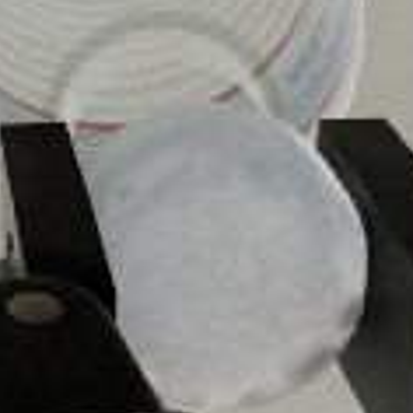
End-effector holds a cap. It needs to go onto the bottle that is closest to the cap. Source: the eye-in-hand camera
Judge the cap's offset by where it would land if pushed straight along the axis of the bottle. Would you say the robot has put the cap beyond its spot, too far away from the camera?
Yes

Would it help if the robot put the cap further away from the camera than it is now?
No

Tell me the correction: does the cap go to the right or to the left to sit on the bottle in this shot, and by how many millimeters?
To the left, 1.1 millimeters

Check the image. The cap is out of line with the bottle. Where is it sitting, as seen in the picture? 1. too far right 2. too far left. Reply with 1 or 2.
1

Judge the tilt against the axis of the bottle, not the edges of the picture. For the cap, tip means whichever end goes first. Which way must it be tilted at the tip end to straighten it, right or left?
right

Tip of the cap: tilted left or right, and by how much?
Left by 6°
